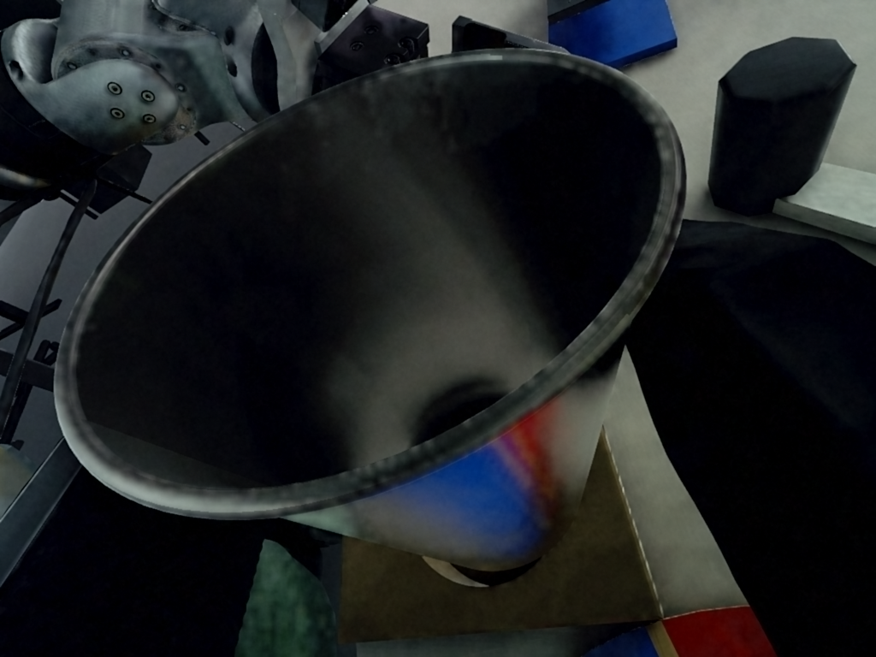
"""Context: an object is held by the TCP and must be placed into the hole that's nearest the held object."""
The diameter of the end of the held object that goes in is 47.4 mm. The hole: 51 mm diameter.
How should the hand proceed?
Swing the object's back end 10° toward the bottom of the picture and 4° to the far side, pivoting on its leading end. Shift the object 0.55 cm toward the bottom of the picture and 0.97 cm to the far side. Then slide it straight in.
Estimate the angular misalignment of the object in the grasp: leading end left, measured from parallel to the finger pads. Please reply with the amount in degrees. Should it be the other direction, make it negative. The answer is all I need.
-1
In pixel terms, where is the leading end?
(489, 470)
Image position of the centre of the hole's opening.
(476, 486)
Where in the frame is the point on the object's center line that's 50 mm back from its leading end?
(431, 363)
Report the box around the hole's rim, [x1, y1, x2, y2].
[402, 405, 564, 586]
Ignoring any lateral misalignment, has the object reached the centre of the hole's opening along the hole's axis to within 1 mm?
No
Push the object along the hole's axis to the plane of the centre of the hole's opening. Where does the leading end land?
(513, 485)
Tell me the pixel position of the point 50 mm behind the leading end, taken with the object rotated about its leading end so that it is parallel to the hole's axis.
(386, 399)
